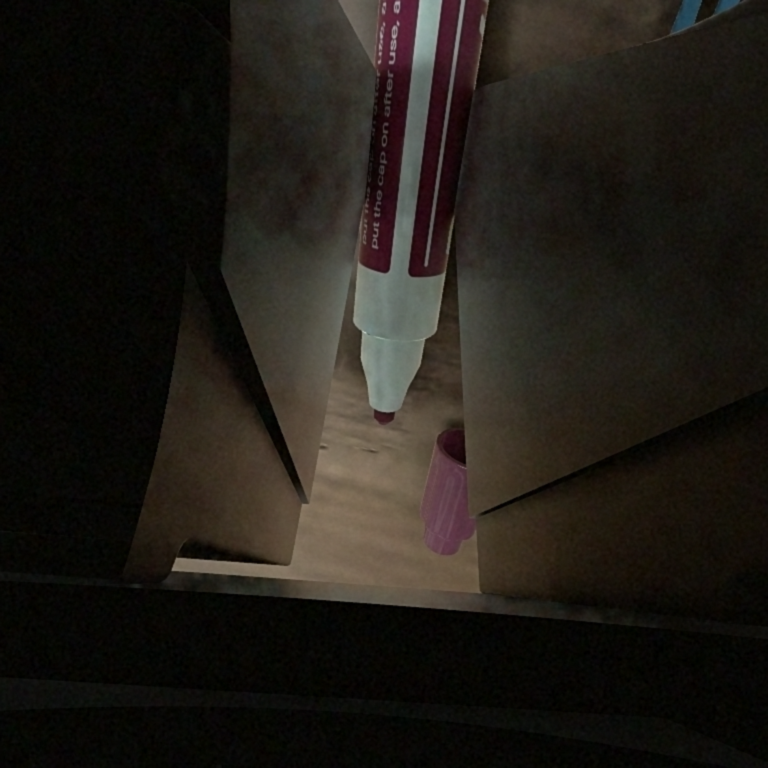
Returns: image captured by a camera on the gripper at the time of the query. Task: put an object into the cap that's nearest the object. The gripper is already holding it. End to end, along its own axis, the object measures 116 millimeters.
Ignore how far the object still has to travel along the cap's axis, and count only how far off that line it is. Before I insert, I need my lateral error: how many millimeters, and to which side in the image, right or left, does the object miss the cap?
21.1 mm, left
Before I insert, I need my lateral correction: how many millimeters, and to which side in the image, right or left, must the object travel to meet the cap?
21.1 mm, right
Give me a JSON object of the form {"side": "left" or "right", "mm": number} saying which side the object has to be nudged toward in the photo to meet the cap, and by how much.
{"side": "right", "mm": 21.1}
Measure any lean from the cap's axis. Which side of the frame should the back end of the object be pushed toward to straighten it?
Right
